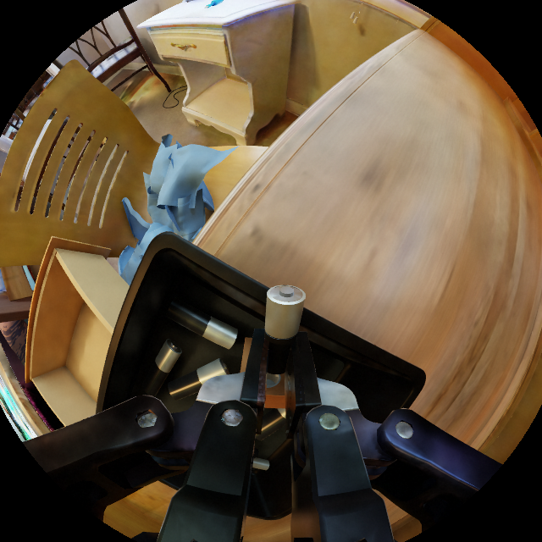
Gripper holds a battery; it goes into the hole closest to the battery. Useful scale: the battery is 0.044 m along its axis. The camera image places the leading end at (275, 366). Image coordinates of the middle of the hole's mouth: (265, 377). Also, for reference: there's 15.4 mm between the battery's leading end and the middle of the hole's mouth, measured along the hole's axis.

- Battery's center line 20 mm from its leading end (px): (280, 339)
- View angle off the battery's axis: 30.9°
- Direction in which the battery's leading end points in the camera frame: [-0.06, 0.84, 0.55]
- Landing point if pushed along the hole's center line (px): (273, 381)

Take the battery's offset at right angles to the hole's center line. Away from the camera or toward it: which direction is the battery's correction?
Away from the camera.

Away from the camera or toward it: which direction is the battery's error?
Toward the camera.

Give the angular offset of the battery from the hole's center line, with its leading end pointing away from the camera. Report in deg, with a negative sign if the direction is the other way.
0.5

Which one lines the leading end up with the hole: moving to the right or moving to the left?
Left
